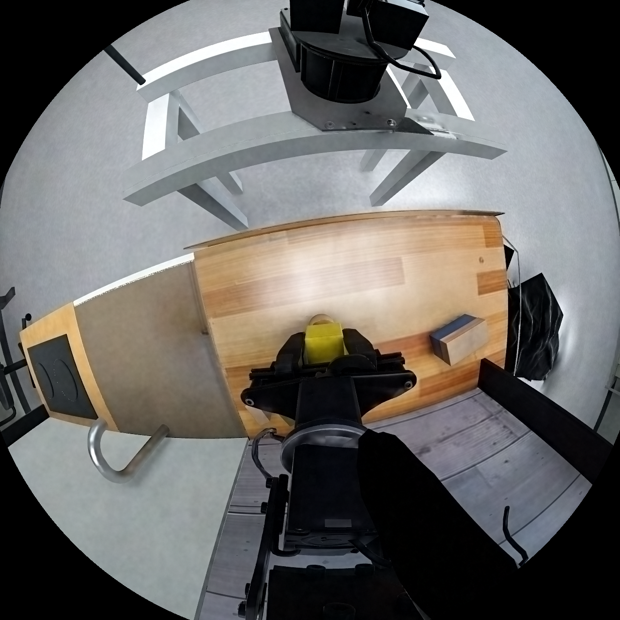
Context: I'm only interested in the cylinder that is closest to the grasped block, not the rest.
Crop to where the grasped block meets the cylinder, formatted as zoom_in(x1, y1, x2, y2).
zoom_in(280, 280, 380, 380)
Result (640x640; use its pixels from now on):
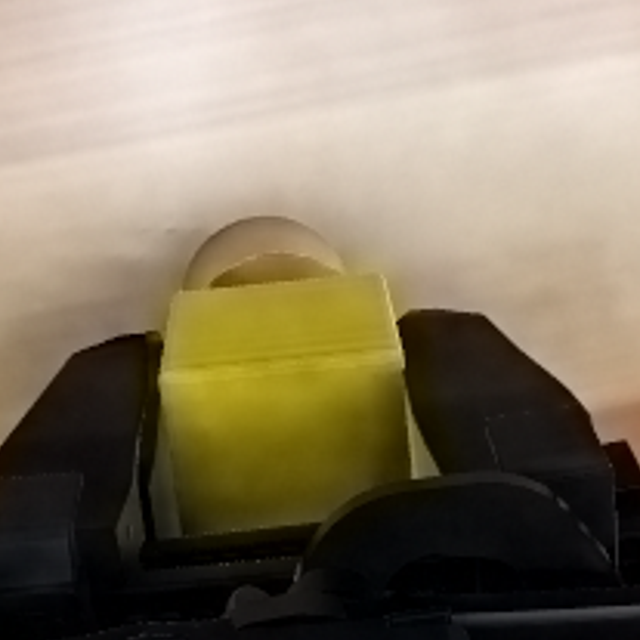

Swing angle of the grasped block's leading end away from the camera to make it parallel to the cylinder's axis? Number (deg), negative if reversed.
5

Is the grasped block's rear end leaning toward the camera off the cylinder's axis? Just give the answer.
No

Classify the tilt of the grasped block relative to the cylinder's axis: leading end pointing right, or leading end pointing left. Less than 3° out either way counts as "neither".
Right

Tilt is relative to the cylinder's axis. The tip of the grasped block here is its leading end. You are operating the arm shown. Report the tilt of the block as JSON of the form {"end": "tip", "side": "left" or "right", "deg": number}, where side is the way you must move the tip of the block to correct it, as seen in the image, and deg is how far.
{"end": "tip", "side": "left", "deg": 5}

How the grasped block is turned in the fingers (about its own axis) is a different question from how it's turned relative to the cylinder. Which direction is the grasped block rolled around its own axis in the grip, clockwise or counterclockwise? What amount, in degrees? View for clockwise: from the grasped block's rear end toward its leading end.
1° clockwise
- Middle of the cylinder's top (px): (279, 347)
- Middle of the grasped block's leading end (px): (288, 384)
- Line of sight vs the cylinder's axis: 16°
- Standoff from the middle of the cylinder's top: 18.3 mm
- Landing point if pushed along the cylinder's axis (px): (277, 347)
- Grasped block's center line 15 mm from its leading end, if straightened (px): (298, 419)
